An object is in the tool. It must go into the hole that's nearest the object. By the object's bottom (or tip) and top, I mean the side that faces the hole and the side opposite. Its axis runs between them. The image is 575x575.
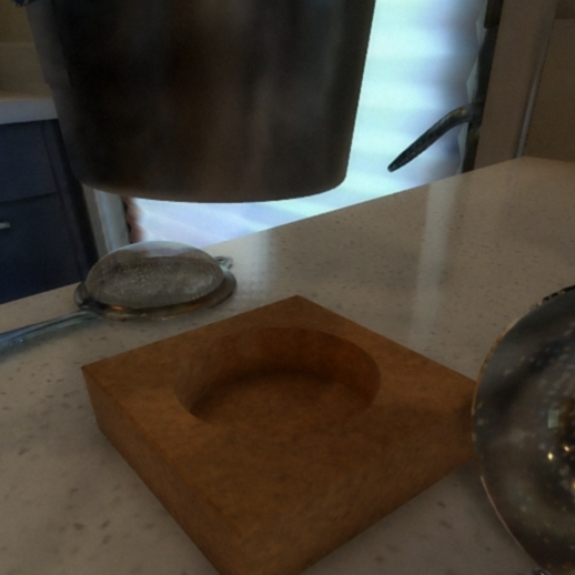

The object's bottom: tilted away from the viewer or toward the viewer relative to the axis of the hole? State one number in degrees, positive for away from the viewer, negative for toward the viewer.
-2
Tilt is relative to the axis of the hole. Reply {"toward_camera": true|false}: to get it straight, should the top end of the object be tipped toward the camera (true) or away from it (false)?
{"toward_camera": true}
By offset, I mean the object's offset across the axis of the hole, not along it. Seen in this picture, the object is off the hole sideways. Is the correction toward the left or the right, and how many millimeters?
Toward the right, 12 mm
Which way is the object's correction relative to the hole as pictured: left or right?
Right
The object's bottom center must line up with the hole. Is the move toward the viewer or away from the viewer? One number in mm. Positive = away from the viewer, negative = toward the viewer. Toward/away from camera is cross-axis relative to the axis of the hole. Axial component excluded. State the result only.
14
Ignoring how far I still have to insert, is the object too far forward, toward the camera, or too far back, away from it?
It's too far forward.
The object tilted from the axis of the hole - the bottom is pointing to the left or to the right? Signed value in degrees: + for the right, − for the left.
-3
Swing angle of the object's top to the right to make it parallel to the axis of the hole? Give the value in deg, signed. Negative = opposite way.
-3
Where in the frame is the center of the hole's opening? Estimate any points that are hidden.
[277, 373]
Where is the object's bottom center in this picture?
[213, 175]
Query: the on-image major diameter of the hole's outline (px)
206 px
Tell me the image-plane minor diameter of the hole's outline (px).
108 px
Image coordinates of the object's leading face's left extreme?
[77, 172]
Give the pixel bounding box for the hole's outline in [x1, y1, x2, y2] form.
[174, 327, 380, 434]
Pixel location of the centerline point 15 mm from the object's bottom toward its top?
[209, 83]
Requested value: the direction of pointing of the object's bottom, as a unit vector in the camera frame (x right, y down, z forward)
[-0.03, 0.82, 0.57]
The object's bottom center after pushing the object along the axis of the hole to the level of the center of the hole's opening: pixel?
[234, 404]
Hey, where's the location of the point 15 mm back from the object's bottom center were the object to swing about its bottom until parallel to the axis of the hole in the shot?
[205, 83]
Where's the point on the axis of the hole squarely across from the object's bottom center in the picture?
[270, 159]
